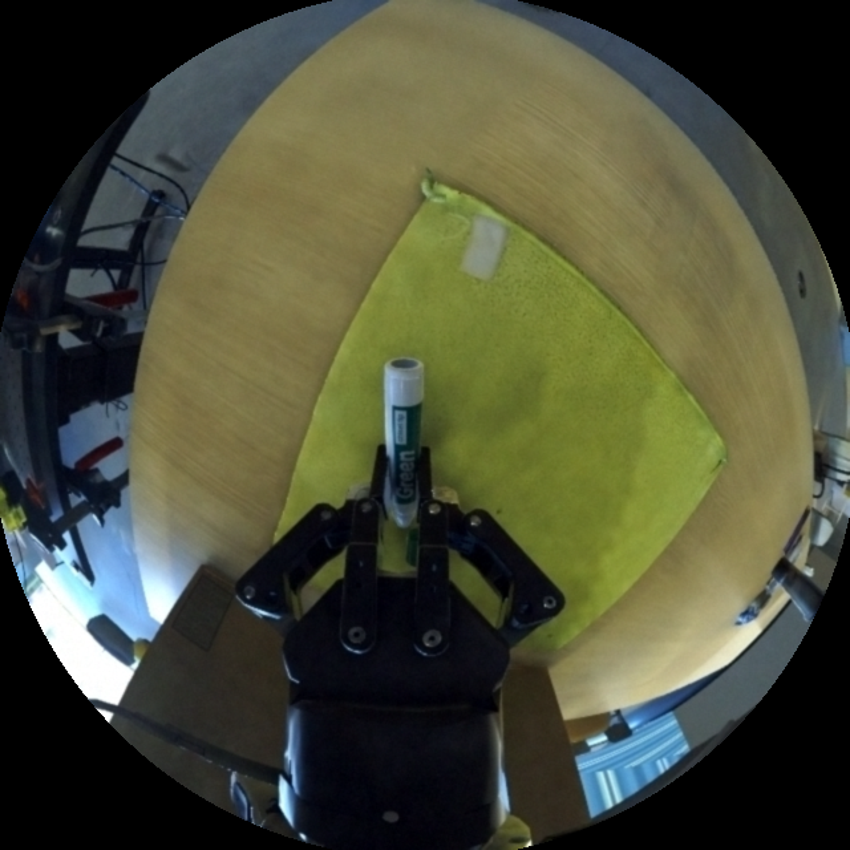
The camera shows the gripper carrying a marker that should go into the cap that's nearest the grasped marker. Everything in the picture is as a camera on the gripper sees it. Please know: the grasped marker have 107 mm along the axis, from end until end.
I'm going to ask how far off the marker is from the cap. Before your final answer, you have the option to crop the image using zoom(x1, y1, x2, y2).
zoom(360, 450, 500, 590)
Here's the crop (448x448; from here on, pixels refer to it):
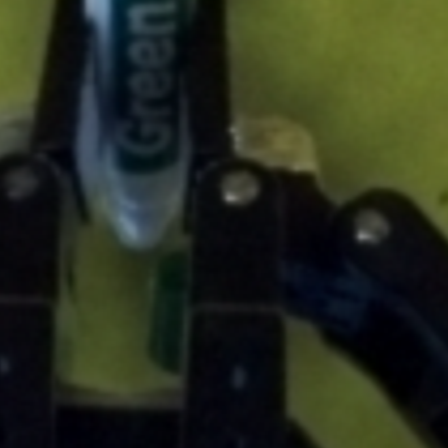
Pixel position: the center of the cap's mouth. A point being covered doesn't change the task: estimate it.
(190, 272)
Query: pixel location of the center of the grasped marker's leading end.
(140, 234)
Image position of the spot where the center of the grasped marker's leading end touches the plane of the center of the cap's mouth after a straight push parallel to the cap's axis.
(140, 278)
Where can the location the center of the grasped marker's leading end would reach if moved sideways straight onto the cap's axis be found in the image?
(191, 228)
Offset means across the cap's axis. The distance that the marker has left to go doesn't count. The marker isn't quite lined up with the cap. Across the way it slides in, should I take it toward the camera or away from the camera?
away
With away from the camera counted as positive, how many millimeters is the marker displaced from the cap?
-2.2 mm
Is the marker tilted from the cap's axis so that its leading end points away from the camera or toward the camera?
away
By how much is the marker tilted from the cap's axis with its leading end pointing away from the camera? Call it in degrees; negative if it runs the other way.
12.9
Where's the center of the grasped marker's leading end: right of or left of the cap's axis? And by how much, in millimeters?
left, 10.4 mm
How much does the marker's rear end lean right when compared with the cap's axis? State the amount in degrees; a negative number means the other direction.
0.4
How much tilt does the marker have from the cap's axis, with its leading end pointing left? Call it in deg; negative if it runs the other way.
0.4
